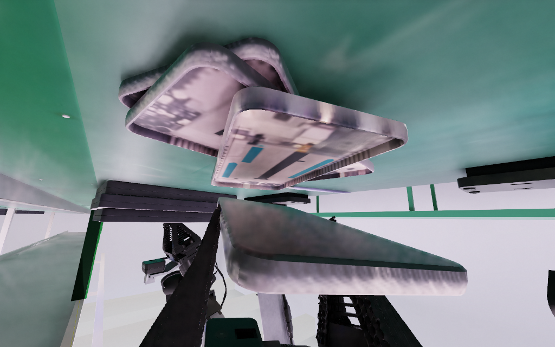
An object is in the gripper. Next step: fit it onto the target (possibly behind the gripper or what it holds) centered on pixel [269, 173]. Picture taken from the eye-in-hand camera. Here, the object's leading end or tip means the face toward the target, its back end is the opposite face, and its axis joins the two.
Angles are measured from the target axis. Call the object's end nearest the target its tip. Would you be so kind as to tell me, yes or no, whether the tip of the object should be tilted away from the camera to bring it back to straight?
Yes
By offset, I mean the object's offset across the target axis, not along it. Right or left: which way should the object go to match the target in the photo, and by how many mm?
Left, 8.5 mm
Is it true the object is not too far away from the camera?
Yes
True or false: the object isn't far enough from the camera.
True
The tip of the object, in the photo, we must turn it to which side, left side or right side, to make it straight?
left
